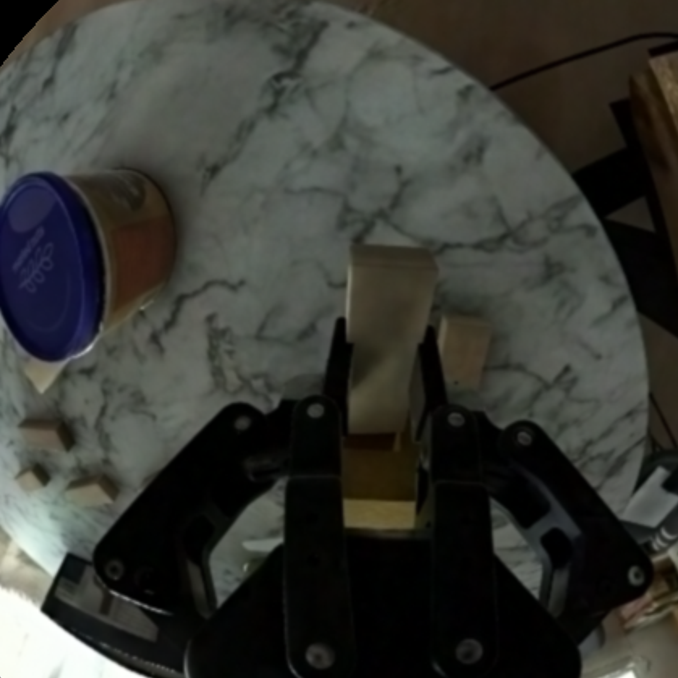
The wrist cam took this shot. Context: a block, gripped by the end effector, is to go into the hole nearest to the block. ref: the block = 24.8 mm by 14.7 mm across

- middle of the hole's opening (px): (370, 434)
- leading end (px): (373, 420)
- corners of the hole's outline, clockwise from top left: (342, 418), (399, 421), (400, 451), (339, 448)
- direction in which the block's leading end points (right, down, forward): [-0.15, 0.72, 0.68]
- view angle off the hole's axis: 34 deg
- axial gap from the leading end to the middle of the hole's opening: 6.7 mm
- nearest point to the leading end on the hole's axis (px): (371, 425)
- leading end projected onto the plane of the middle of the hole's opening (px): (371, 429)
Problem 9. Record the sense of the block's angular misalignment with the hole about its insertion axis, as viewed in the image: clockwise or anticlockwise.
anticlockwise
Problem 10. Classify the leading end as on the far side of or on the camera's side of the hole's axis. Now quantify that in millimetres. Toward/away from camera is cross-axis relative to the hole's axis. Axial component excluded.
far side, 3.0 mm
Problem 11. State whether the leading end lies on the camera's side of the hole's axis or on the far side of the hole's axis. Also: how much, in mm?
far side, 3.0 mm
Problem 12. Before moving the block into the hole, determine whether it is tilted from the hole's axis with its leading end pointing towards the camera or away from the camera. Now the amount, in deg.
towards, 3 deg
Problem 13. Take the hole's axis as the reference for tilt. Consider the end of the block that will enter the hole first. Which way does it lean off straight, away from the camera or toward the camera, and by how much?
Toward the camera, 3°
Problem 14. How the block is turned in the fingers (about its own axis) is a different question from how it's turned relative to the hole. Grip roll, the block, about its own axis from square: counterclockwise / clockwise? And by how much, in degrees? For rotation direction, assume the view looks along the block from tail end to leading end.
counterclockwise, 6 deg
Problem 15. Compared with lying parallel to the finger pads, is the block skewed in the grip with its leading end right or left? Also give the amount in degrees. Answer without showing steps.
0 deg
